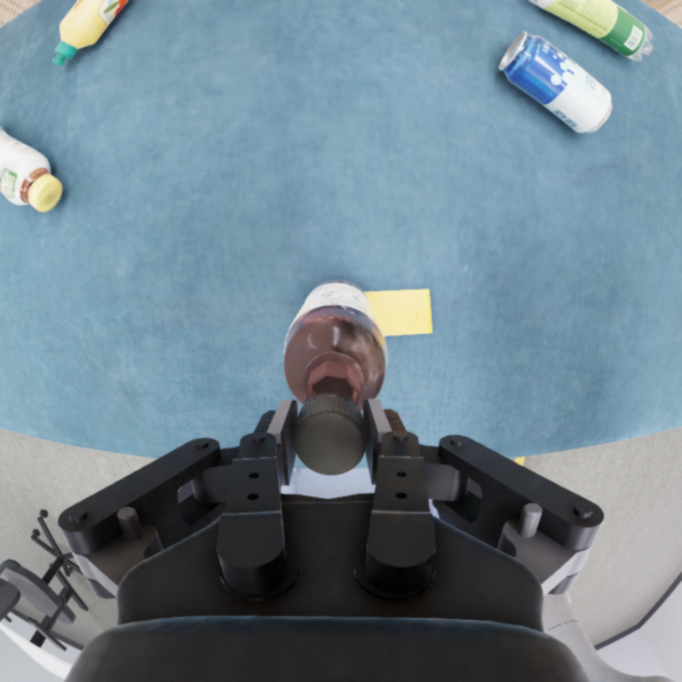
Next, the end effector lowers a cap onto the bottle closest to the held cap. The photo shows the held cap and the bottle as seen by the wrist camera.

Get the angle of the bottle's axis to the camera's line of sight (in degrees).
25 deg
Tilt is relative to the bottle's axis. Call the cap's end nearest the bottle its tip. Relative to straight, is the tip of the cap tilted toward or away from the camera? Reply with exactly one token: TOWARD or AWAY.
AWAY
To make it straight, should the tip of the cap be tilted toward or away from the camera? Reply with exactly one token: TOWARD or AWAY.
TOWARD
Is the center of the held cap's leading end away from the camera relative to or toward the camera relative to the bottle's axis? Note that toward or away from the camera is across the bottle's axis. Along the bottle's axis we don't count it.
Away
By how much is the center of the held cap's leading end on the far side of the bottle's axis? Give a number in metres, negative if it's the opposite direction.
0.0108
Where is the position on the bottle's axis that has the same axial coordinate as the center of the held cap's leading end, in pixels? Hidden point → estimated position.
(332,403)
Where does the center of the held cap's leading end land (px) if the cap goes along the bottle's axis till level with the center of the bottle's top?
(330,419)
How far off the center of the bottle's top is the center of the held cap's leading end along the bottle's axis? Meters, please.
0.0048 m
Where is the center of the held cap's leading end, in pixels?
(330,424)
